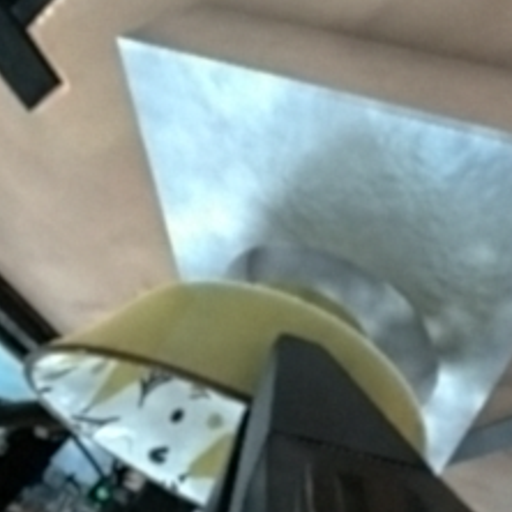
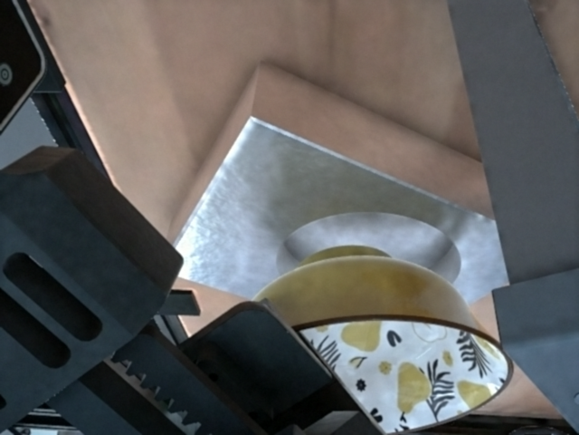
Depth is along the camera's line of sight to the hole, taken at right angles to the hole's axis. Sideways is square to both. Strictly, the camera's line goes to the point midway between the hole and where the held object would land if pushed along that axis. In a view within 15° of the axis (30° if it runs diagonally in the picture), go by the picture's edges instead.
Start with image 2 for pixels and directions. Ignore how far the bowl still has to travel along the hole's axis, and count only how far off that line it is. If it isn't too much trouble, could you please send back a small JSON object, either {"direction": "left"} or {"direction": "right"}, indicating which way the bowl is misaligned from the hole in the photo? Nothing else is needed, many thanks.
{"direction": "left"}

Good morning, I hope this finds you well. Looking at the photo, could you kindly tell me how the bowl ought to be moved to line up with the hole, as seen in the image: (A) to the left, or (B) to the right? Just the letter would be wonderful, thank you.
B

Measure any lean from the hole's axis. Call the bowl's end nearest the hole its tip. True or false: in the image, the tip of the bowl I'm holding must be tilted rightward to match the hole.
True

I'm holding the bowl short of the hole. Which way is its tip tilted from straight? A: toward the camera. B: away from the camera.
B

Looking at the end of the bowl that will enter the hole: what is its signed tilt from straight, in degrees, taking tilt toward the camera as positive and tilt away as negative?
-2°

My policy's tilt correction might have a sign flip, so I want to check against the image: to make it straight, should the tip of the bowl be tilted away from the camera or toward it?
The tip should be tilted toward the camera.
